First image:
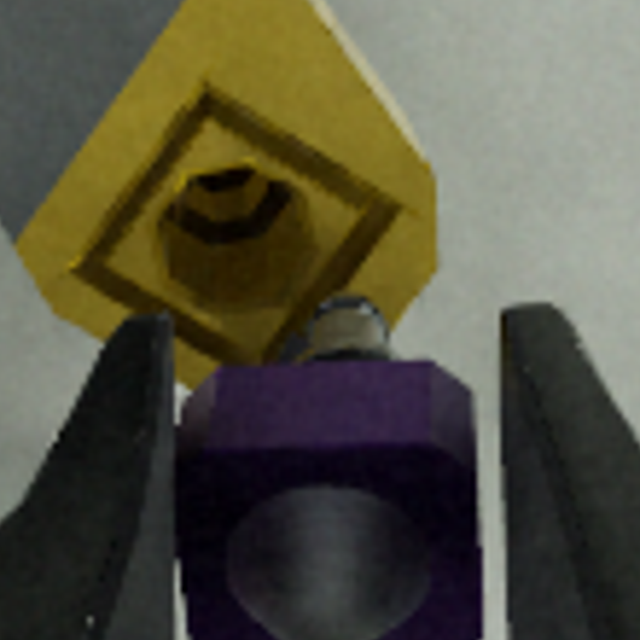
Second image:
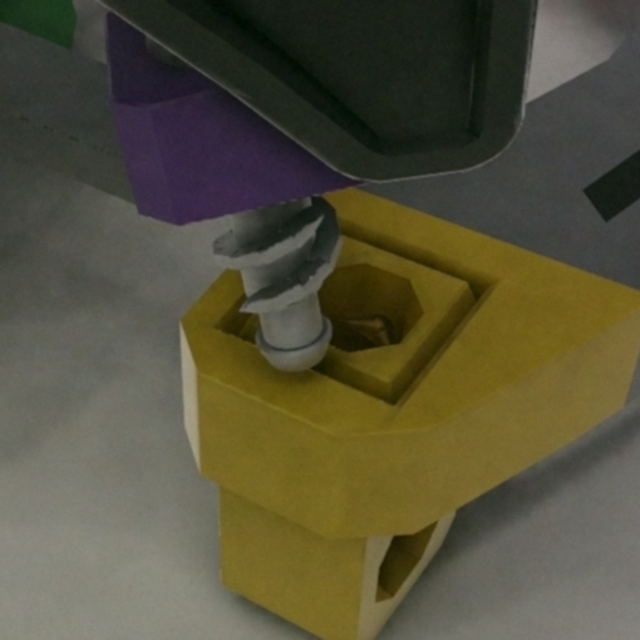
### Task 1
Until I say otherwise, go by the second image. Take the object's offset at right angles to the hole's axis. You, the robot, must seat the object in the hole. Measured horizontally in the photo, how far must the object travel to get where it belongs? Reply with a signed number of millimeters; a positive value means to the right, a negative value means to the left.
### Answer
+5 mm

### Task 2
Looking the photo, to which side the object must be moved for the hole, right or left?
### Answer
Right

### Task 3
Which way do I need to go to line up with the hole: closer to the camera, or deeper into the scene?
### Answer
Deeper into the scene.

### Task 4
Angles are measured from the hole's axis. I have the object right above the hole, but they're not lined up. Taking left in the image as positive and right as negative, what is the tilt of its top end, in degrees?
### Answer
10°

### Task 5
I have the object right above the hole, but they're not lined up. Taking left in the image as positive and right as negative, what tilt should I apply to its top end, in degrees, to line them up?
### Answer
-10°

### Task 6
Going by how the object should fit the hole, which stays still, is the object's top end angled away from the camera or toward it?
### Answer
The top end is angled 7 degrees away from the camera.

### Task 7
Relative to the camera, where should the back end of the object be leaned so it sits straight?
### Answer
Toward the camera

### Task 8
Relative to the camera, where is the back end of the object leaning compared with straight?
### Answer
Away from the camera
